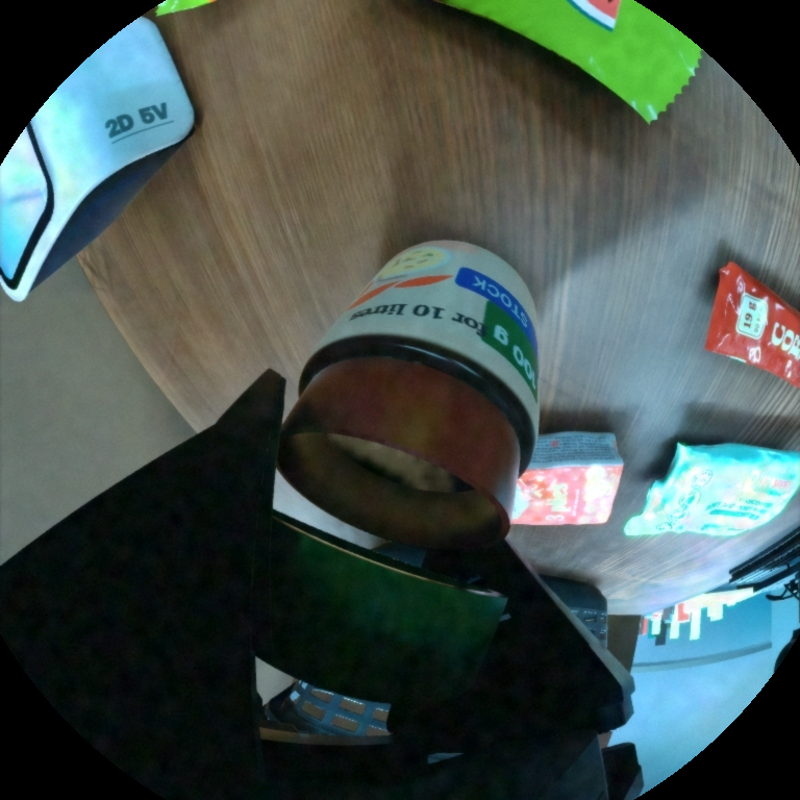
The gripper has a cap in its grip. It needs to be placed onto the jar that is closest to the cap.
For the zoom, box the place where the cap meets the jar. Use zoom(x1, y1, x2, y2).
zoom(190, 320, 630, 760)
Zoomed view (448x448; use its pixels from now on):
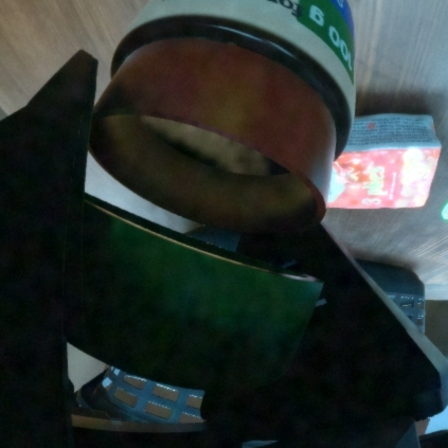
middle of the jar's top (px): [196, 189]
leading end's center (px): [177, 234]
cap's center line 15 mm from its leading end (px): [153, 292]
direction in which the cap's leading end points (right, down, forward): [0.34, -0.83, 0.43]
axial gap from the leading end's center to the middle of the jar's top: 11.0 mm
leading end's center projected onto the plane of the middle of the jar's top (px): [193, 193]
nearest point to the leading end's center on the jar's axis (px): [179, 232]
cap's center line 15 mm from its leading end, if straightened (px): [153, 294]

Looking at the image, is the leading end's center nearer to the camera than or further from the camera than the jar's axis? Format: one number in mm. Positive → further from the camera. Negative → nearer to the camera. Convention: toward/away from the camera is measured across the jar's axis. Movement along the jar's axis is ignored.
2.9

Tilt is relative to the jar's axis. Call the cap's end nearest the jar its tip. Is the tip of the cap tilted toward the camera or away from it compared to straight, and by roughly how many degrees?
Toward the camera, 13°

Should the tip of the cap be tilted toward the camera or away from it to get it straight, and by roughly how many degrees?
Away from the camera, 13°
